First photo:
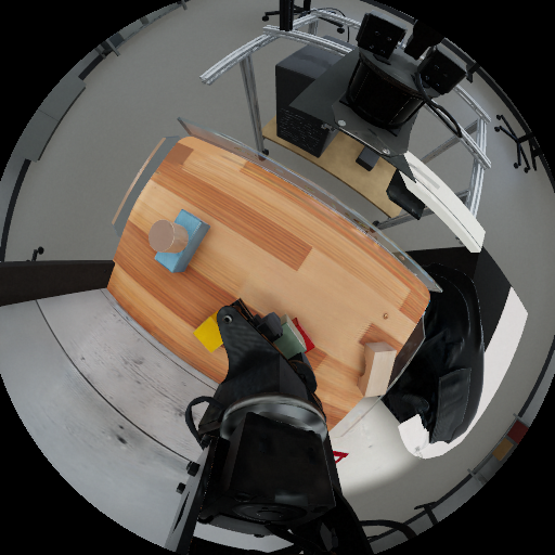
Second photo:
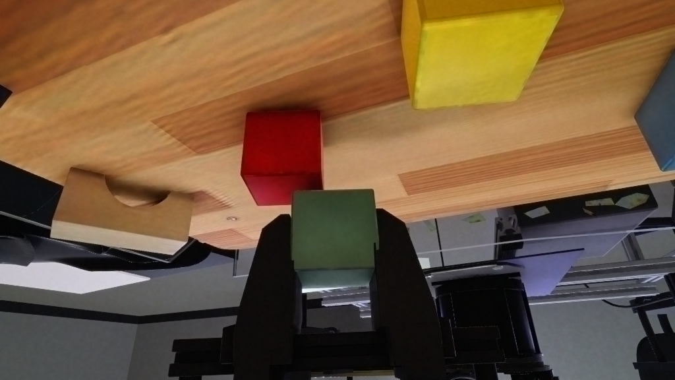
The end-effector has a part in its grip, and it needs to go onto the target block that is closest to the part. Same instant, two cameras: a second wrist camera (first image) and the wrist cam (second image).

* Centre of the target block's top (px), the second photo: [285, 191]
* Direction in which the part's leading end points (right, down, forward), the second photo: [-0.04, -0.89, 0.45]
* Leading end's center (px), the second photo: [332, 206]
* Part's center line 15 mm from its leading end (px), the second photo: [334, 243]
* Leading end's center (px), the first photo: [281, 334]
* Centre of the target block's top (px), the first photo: [294, 344]
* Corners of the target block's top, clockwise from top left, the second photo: [238, 175], [321, 172], [324, 205], [256, 207]
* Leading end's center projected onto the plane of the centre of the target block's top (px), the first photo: [281, 331]
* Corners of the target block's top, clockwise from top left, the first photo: [273, 341], [298, 324], [315, 347], [291, 363]
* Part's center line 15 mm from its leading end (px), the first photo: [281, 340]
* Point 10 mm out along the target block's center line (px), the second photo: [285, 214]
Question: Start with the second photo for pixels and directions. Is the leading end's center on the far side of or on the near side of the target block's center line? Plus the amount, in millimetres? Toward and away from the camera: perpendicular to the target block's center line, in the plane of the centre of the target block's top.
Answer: 4 mm to the near side
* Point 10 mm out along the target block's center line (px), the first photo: [295, 348]
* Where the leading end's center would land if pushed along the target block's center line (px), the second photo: [332, 187]
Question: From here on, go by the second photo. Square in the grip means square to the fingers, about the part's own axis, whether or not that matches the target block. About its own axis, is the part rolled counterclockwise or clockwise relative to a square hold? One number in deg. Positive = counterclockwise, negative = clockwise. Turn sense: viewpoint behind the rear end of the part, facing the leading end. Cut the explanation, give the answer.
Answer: -1.0
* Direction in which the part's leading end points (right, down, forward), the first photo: [0.02, -0.06, 1.00]
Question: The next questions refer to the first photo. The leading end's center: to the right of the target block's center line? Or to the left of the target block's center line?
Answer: Left
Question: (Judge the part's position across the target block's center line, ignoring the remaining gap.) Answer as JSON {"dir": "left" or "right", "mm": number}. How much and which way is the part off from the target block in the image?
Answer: {"dir": "left", "mm": 11}
